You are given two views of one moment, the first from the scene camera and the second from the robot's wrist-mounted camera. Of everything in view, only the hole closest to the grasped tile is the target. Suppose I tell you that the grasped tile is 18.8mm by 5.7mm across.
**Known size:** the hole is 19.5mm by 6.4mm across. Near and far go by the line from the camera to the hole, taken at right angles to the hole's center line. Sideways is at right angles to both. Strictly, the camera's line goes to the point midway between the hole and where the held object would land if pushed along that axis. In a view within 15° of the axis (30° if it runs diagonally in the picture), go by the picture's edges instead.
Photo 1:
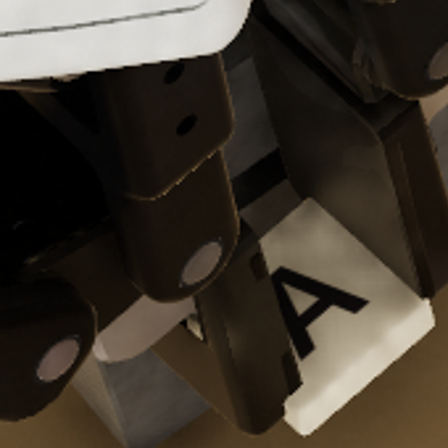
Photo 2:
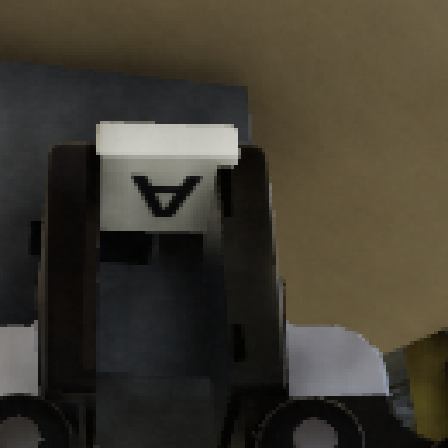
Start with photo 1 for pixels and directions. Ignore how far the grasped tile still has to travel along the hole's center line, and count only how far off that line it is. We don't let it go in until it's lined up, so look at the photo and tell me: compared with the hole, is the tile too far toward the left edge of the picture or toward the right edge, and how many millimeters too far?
Toward the left edge, 9.1 mm
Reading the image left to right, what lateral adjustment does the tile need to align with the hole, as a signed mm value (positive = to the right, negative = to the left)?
+9.1 mm
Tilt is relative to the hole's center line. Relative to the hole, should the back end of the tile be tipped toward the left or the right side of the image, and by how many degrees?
Toward the left side, 6.4 degrees
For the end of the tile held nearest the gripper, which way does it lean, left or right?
right
